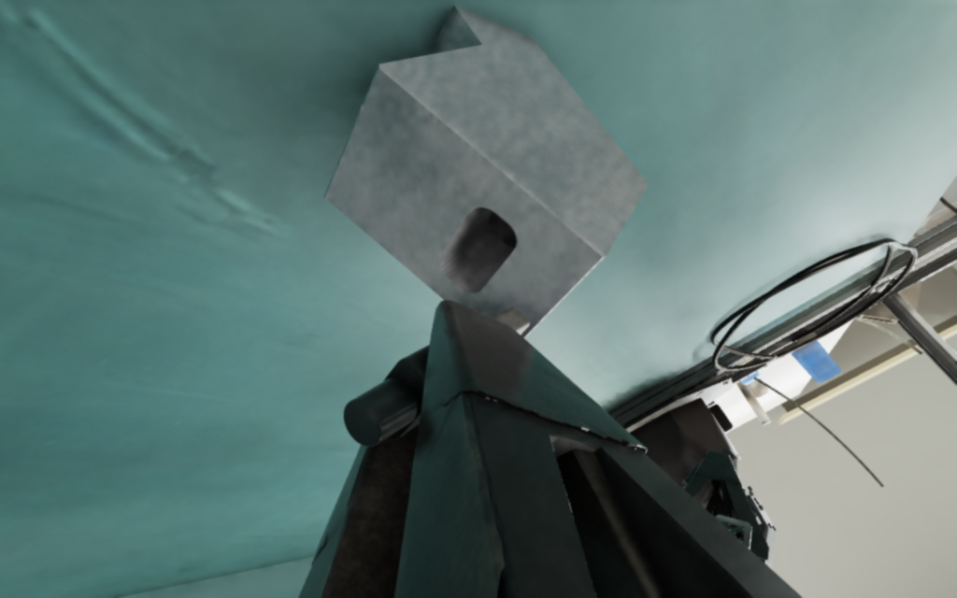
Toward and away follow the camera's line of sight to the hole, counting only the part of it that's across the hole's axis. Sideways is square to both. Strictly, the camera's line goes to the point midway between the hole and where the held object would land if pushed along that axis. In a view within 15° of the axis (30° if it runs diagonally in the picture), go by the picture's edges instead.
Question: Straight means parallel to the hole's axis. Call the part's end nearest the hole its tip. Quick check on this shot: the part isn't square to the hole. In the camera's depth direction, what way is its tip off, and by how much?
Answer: Away from the camera, 6°
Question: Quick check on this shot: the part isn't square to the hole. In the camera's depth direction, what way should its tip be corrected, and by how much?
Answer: Toward the camera, 6°
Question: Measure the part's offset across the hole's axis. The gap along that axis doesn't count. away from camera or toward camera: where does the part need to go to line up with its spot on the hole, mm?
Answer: toward camera, 7.8 mm
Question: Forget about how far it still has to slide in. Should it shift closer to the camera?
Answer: Yes
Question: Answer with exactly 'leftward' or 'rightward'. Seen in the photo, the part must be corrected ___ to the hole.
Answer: leftward
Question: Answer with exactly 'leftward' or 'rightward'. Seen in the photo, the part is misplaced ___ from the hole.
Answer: rightward
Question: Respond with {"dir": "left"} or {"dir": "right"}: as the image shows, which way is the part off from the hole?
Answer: {"dir": "right"}
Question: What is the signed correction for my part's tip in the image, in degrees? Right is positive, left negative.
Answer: -13°
